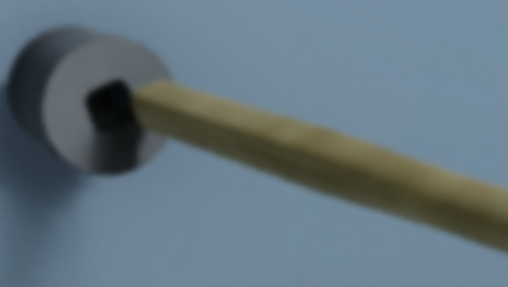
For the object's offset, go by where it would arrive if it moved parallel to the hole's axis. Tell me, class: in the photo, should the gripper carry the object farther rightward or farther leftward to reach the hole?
It should carry it farther leftward.
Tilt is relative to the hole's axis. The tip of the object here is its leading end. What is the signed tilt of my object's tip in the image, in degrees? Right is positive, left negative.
-5°
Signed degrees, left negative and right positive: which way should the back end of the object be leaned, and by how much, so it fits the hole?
-5°
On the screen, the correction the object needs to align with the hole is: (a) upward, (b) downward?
(b) downward
